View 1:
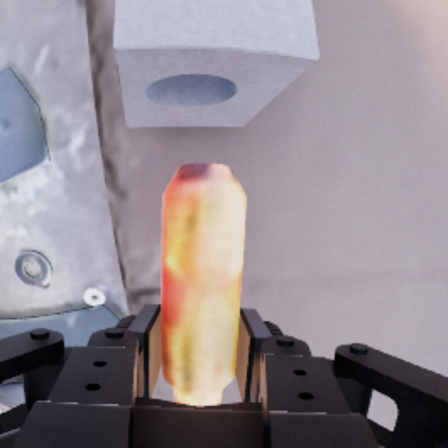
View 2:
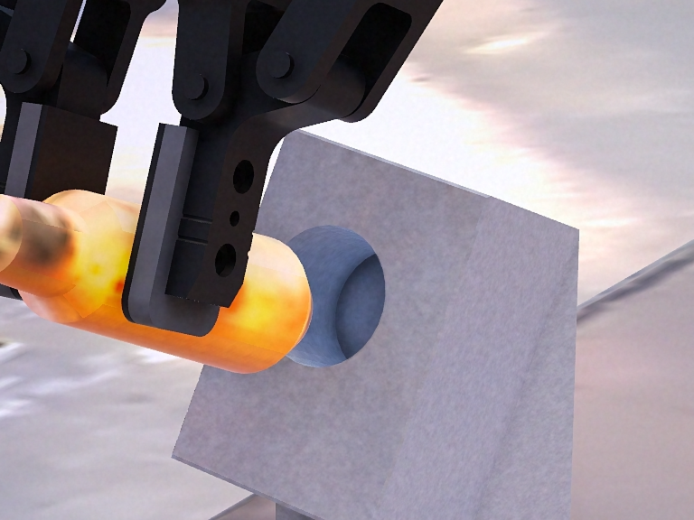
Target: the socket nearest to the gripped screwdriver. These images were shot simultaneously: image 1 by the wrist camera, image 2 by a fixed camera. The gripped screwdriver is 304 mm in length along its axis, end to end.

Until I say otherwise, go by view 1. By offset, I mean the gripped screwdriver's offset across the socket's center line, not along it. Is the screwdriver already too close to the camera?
No

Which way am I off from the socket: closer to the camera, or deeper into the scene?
Deeper into the scene.

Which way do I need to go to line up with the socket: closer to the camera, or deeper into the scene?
Closer to the camera.

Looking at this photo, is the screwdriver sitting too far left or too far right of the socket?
It's sitting too far right.

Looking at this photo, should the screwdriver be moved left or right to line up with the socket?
It should be moved left.

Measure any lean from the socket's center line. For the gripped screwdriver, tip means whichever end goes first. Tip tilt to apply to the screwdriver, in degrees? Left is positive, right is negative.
+4.5°
